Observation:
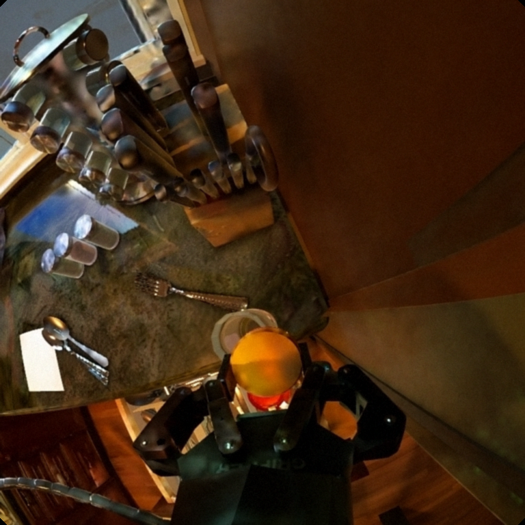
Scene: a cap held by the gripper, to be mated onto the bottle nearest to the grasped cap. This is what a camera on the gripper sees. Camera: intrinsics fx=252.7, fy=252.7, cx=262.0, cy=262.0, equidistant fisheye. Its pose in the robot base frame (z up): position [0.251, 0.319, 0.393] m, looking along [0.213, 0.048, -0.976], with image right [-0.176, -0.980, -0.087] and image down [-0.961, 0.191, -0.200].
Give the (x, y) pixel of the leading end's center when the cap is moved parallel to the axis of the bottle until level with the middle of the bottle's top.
(268, 357)
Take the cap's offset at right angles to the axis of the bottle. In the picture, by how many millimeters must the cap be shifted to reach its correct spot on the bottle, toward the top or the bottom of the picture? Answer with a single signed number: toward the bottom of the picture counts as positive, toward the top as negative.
-14.2 mm
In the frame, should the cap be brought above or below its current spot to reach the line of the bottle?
Above
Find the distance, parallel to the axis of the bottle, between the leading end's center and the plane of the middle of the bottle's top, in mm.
Can't tell exactly from nearly end-on: about 0 to 16 mm. A side view would help.
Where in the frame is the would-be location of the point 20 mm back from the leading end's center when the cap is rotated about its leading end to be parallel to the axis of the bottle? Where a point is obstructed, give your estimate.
(265, 363)
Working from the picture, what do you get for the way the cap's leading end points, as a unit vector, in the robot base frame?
[0.04, 0.00, -1.00]
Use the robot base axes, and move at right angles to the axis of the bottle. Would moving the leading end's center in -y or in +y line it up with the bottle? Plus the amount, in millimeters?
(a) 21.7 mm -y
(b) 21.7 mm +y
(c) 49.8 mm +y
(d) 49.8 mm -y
b
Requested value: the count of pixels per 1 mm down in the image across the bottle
1.2
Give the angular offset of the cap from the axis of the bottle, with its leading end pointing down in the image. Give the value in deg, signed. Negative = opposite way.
-2
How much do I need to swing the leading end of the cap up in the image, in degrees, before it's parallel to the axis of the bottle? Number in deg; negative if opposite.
-2
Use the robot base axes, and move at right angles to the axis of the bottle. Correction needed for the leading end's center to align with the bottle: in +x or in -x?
+x
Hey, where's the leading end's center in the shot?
(267, 358)
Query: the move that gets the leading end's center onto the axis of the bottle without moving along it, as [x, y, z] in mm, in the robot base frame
[18.3, 21.7, 0.0]
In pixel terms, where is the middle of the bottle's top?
(238, 339)
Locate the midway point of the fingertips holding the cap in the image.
(267, 355)
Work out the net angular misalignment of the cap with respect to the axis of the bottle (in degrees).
2 degrees
